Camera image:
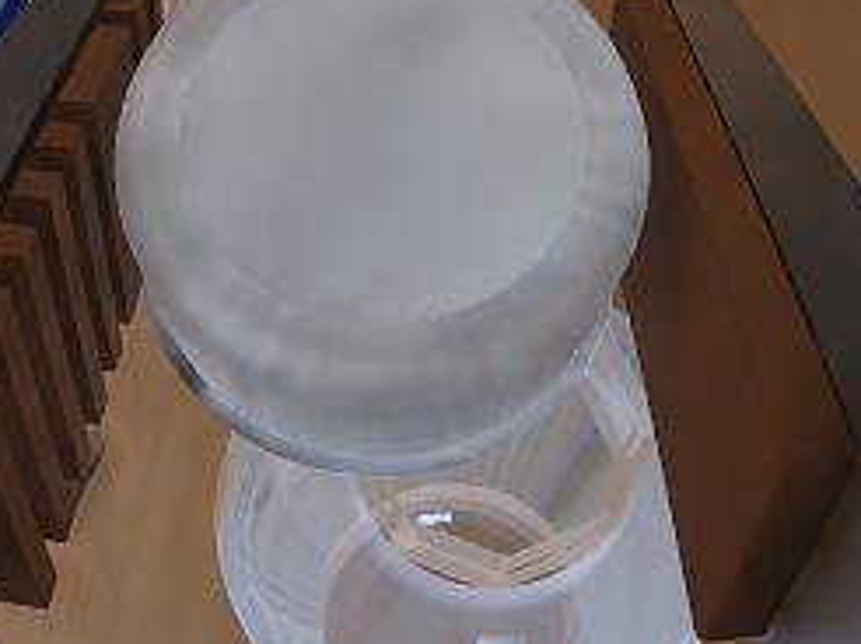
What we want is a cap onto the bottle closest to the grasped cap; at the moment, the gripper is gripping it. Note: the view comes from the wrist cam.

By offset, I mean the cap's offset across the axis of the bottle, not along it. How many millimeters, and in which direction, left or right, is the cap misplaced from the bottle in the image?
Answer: 9.9 mm, left

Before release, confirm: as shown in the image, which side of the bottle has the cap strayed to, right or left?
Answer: Left

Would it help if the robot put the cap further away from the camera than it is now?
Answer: No

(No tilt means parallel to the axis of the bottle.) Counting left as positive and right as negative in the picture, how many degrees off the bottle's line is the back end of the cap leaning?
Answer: -3°

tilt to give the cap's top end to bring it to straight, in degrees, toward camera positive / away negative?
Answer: -4°

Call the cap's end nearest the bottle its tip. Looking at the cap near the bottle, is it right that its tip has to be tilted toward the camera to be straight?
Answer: Yes

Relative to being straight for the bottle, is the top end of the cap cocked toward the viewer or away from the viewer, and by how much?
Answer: Toward the viewer, 4°
